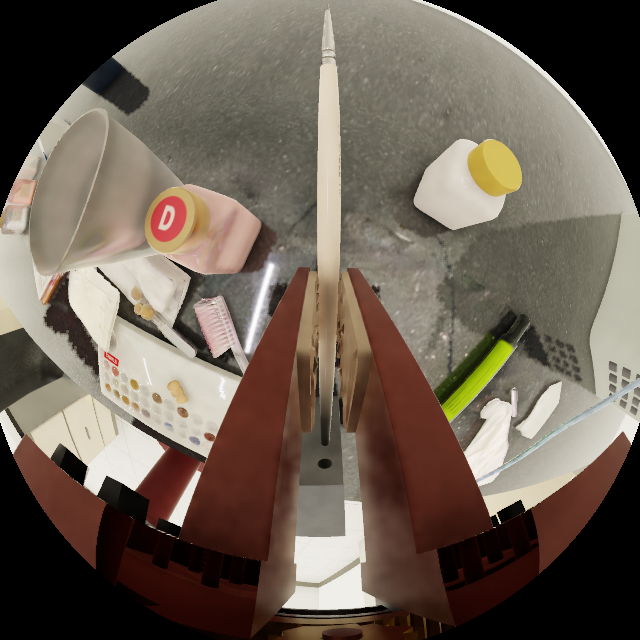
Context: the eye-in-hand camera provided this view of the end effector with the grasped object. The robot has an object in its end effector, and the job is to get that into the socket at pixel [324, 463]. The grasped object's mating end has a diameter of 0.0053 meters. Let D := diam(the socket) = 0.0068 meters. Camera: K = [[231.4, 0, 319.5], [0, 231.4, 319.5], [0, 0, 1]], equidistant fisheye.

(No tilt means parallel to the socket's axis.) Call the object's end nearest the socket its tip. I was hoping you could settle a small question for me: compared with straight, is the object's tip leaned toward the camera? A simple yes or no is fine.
No
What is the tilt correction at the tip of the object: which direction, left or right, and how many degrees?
Right, 4°
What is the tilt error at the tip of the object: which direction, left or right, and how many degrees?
Left, 4°
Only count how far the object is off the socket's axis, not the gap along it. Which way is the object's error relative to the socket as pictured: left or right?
Right
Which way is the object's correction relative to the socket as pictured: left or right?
Left
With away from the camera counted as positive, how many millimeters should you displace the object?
-9.2 mm
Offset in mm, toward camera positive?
-9.2 mm
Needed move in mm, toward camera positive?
9.2 mm
